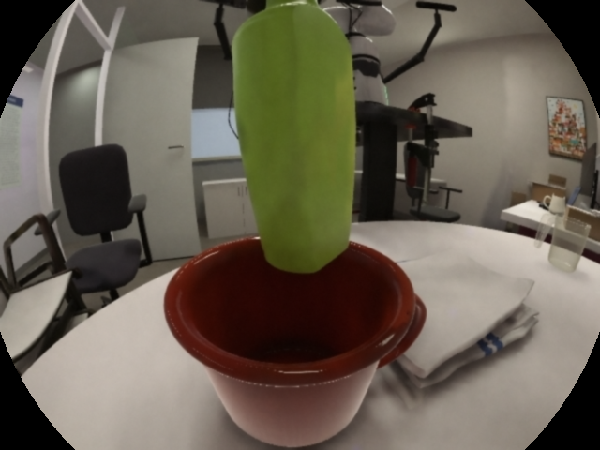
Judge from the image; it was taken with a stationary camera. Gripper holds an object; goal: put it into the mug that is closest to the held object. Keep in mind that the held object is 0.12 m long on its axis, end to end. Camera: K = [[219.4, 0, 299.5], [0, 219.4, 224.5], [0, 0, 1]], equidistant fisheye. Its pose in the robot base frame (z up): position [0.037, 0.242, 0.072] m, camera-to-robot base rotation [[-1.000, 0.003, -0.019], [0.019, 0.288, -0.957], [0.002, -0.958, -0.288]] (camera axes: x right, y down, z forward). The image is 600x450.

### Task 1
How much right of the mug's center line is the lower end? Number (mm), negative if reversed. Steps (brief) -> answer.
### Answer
Lower end at (308, 252), mug at (288, 272)
Gap along the axis ≈ 5.6 mm
Pushed straight in, it lands at (308, 265)
Its miss has a component of 19.6 px right
Scale that way ≈ 2.64 px/mm
Offset = 19.6 / 2.64 = 7.4 mm
Answer: 7.4
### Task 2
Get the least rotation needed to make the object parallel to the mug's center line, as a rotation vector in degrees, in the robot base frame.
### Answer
[2, -4, 0]
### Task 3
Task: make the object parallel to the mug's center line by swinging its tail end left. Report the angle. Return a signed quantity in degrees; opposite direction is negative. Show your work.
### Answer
Lower end at (308, 252)
50 mm back along its center line: (299, 114)
If it were straight, that would be at (309, 115)
The difference has a component of 10.4 px left
At about 2.96 px/mm, that's 10.4 / 2.96 = 3.5 mm
Its tail end leans asin(3.5 / 50) = 4° that way, so its lower end points right
Answer: -4
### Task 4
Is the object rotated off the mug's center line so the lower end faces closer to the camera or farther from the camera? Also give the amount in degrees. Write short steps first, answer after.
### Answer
Lower end at (308, 252)
50 mm back along its center line: (299, 114)
If it were straight, that would be at (309, 115)
The difference has a component of 0.8 px closer to the camera
At about 0.59 px/mm, that's 0.8 / 0.59 = 1.4 mm
Its tail end leans asin(1.4 / 50) = 2° that way, so its lower end points farther from the camera
Answer: Farther, 2°
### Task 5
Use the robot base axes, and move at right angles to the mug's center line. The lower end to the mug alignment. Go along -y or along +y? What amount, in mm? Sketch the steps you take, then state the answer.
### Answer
Move right ≈ -7.4 mm, along [-1.00, 0.01, 0.00]
Move farther from the camera ≈ -5.7 mm, along [-0.01, -1.00, 0.00]
y: -7.4 × 0.01 + -5.7 × -1.0 = 5.6 mm
Answer: +y, 5.6 mm
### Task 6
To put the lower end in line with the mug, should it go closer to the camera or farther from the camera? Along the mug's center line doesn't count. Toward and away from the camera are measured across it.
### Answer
Closer
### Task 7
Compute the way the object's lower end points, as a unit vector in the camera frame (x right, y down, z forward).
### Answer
[0.07, 0.95, 0.31]
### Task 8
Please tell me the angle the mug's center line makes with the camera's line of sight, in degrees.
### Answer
61°
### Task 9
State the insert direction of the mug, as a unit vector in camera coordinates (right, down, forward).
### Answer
[0.00, 0.96, 0.29]
